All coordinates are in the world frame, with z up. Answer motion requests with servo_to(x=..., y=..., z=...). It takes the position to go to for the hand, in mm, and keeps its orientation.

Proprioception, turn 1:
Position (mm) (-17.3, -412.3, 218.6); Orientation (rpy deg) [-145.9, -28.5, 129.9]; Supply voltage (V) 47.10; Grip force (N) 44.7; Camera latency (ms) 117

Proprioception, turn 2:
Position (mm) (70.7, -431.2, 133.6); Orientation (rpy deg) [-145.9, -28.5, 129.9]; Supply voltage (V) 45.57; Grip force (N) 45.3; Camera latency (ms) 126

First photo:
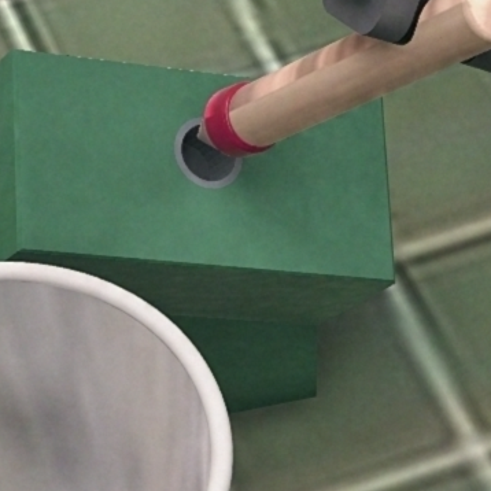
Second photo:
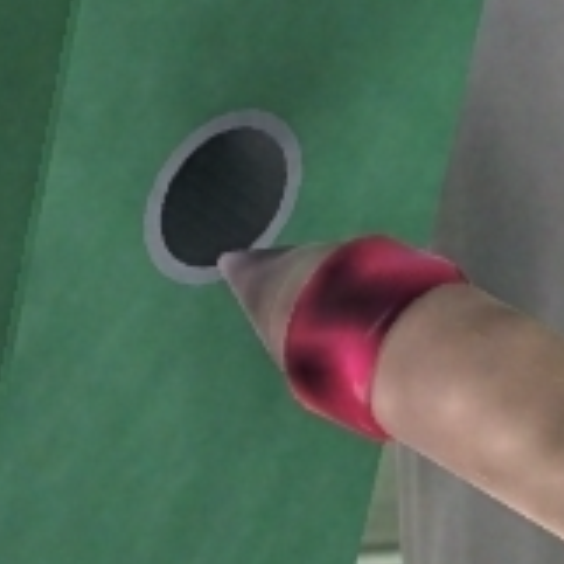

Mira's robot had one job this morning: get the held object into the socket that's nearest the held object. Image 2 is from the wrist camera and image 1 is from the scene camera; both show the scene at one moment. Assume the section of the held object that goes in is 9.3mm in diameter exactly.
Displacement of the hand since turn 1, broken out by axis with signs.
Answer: (88.0, -18.9, -85.0)
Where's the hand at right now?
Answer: (70.7, -431.2, 133.6)
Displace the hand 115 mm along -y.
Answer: servo_to(x=70.7, y=-546.2, z=133.6)
